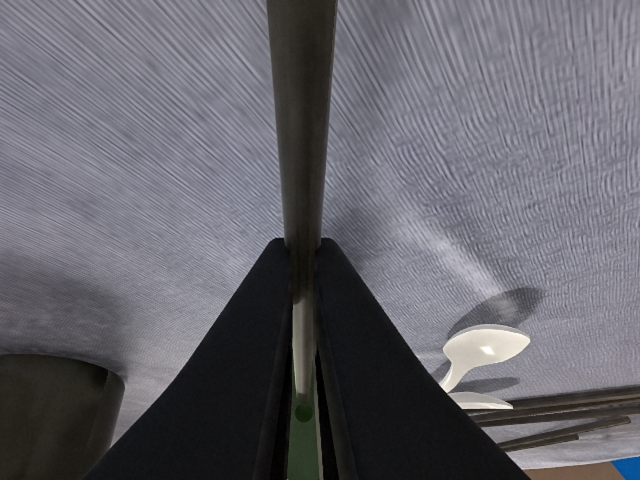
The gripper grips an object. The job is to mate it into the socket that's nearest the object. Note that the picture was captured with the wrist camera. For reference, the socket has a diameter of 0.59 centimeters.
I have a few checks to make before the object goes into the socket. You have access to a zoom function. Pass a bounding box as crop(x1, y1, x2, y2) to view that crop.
crop(260, 350, 360, 450)
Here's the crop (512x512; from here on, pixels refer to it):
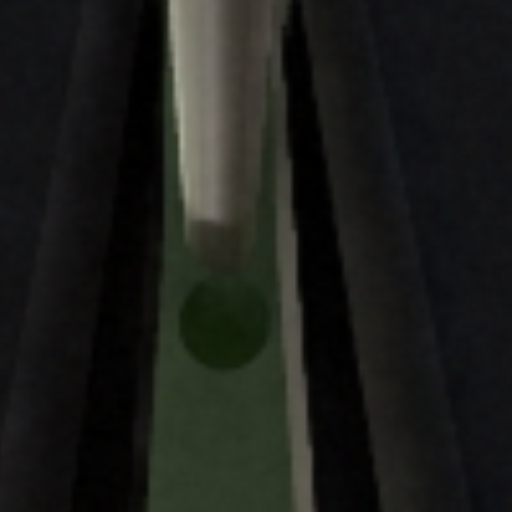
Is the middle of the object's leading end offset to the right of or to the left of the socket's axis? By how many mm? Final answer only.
0 mm
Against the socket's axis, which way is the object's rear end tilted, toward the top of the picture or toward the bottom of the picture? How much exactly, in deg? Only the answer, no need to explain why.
Down, 2.0°
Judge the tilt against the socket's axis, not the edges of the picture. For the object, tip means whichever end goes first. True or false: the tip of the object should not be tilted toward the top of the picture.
True
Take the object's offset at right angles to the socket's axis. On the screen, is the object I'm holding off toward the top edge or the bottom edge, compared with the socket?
top
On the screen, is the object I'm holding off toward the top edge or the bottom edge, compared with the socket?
top
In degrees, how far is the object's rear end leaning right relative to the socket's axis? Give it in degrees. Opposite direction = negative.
-0.7
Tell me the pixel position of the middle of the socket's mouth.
(224, 321)
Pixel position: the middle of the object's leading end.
(221, 241)
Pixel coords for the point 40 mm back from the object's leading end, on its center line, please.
(220, 30)
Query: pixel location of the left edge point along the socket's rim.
(178, 321)
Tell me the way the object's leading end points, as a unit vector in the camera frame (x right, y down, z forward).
[-0.03, 0.59, 0.81]
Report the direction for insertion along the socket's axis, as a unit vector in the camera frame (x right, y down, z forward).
[-0.05, 0.62, 0.79]
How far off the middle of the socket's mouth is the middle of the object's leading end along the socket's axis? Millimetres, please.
Can't tell exactly when looking along the axis: about 0 to 8 mm. A look from the side would help.
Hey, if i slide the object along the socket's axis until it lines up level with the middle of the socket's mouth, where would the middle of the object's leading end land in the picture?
(220, 253)
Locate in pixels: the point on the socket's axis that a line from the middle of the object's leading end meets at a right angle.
(225, 310)
